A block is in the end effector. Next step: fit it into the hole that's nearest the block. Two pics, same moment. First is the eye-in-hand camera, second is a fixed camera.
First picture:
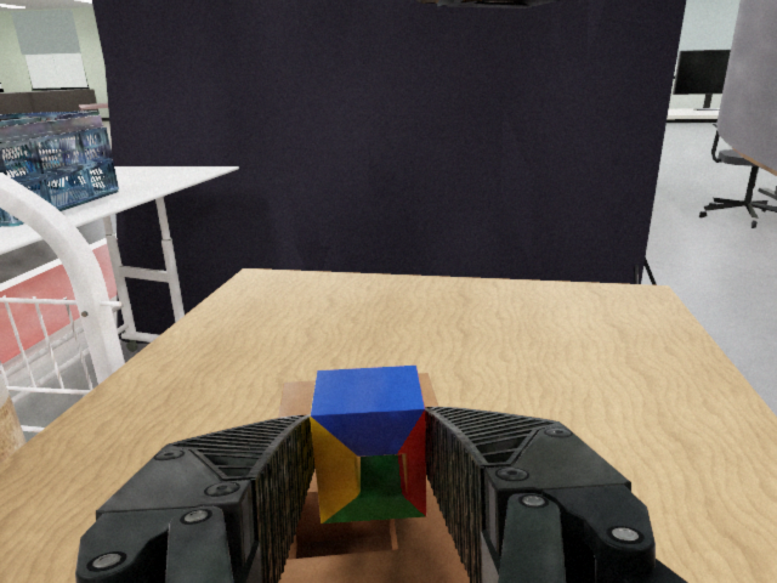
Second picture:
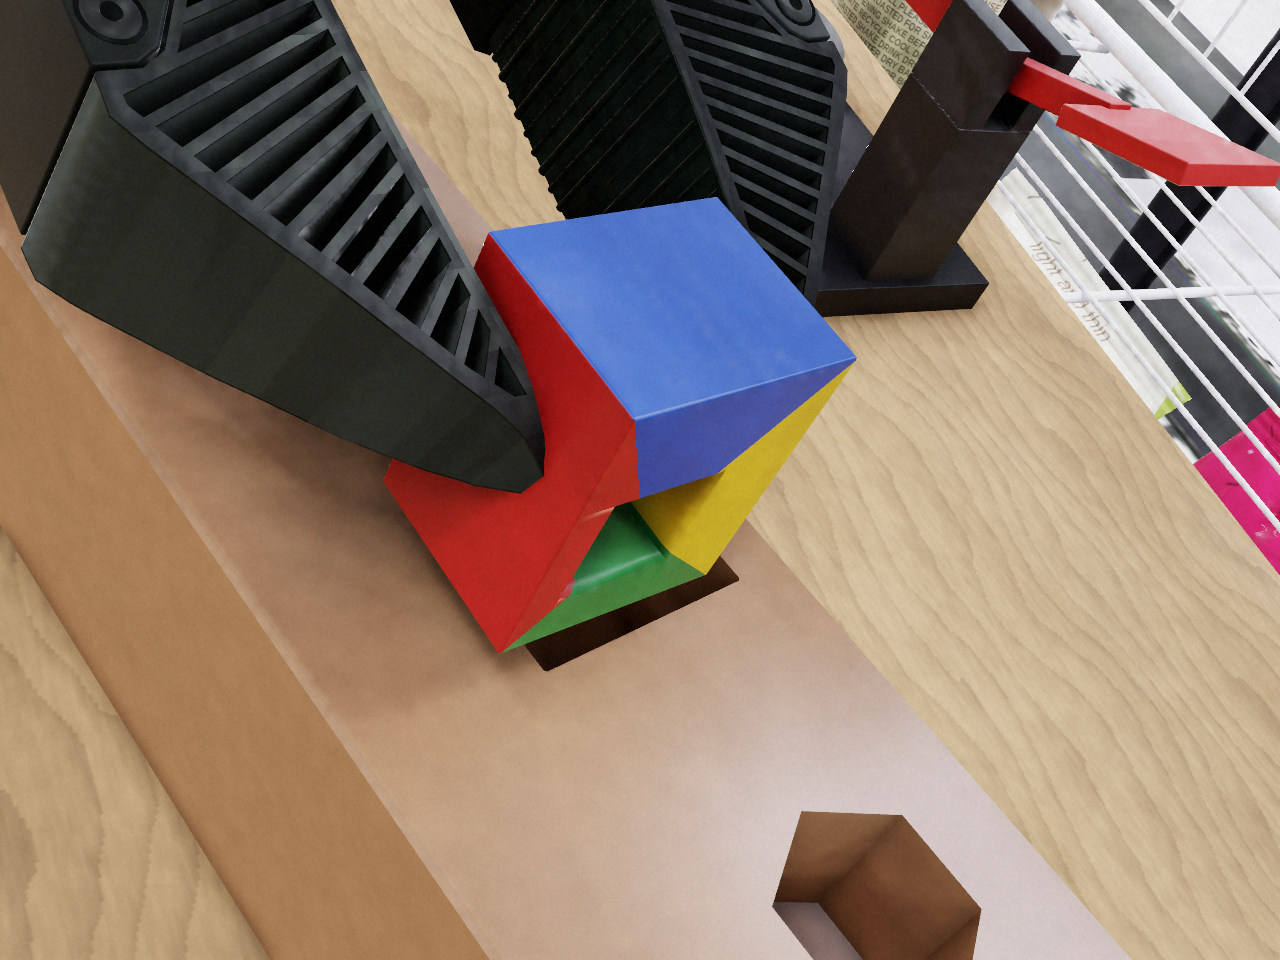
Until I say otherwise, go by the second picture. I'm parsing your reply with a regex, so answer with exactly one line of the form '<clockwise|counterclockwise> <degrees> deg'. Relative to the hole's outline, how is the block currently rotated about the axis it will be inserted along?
clockwise 2.8 deg
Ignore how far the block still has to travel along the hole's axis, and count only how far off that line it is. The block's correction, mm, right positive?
4 mm
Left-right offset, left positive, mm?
4 mm
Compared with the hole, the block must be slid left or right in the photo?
Right
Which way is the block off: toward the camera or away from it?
Toward the camera, 9 mm.
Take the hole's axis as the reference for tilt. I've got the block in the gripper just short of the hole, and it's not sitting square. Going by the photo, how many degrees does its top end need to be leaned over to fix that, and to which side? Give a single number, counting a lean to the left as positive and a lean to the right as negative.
1.5°
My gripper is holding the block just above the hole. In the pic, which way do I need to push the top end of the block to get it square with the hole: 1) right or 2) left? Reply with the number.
2
